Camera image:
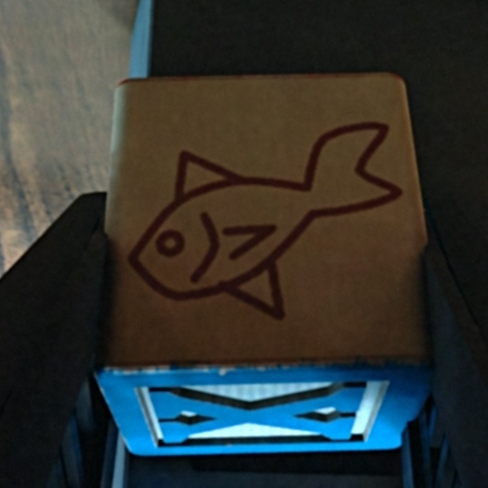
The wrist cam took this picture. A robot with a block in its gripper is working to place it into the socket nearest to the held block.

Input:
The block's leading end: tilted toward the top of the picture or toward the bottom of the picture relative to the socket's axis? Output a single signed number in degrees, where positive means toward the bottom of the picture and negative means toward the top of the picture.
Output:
1
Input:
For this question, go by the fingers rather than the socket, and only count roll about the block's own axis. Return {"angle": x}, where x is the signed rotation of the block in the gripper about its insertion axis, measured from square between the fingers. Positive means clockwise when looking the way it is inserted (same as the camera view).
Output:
{"angle": -2}
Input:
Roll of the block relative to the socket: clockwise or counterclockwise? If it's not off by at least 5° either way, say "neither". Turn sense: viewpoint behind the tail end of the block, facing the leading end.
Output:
neither
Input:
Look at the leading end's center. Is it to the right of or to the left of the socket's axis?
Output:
left
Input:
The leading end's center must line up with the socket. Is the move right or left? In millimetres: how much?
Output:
8.1 mm right
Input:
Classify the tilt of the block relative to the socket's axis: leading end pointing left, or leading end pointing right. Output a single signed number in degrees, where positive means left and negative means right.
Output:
-14
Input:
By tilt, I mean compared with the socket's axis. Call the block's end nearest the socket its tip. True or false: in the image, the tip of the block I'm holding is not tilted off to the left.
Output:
True
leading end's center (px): [262, 318]
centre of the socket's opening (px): [316, 336]
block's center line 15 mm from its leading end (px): [263, 268]
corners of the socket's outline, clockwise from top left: [194, 208], [419, 227], [452, 477], [189, 471]
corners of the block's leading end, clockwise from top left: [143, 205], [374, 200], [402, 450], [129, 457]
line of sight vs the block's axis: 20°
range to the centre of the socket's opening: 11.9 cm
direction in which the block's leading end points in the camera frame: [0.00, 0.60, 0.80]
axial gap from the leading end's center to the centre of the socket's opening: 4.4 mm
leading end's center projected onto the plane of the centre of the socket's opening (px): [253, 330]
